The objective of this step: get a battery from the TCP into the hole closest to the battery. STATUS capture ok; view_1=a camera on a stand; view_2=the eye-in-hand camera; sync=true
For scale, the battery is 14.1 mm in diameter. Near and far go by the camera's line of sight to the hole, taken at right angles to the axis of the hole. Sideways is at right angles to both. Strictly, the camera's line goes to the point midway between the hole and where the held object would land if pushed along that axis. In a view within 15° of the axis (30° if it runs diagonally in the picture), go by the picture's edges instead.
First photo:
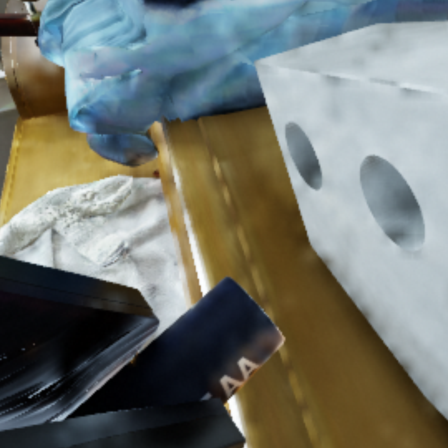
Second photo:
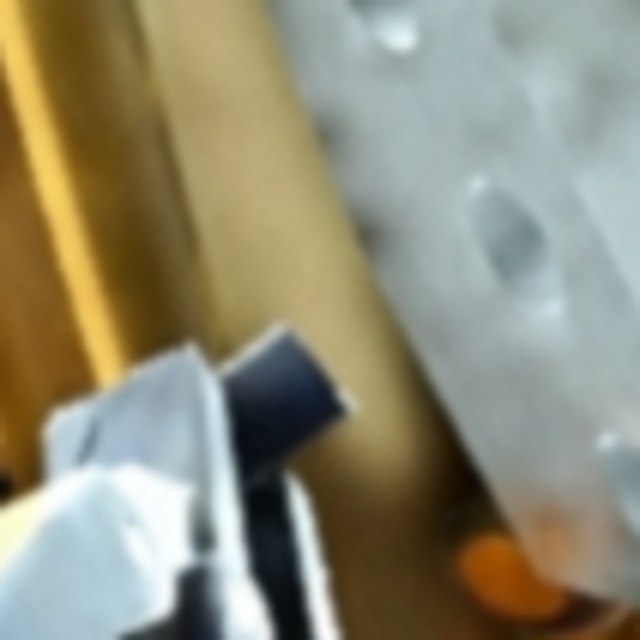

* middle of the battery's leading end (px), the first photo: (257, 306)
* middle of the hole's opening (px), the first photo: (389, 203)
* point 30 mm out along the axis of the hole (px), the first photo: (240, 284)
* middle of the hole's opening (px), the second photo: (513, 246)
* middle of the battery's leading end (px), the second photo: (321, 365)
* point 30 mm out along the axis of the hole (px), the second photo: (322, 362)
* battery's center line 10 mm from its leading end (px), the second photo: (258, 412)
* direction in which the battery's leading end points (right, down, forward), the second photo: [0.80, -0.59, 0.14]
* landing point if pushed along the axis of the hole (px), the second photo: (502, 255)
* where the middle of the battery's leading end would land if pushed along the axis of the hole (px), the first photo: (397, 225)
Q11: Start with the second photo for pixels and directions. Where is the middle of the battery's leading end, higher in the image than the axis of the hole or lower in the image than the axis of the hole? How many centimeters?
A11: lower, 0.03 cm
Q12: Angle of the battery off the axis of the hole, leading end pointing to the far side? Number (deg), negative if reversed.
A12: -14
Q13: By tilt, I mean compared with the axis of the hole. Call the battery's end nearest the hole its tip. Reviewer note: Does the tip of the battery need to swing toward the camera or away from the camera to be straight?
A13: The tip needs to swing 14° away from the camera.
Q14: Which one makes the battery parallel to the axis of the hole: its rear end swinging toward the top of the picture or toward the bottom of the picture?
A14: up
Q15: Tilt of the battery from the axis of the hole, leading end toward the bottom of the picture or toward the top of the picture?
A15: up
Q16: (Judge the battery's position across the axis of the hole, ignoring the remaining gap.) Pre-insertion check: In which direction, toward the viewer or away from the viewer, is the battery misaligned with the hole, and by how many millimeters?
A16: Away from the viewer, 4.7 mm
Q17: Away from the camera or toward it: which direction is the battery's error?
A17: Away from the camera.
